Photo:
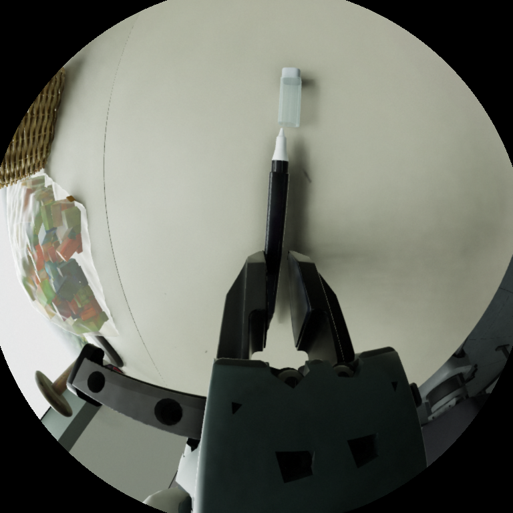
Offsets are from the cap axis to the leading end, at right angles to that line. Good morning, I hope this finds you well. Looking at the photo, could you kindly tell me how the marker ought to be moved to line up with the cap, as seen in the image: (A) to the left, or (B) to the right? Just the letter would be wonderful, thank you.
B
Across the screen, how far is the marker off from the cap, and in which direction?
3.2 mm to the left
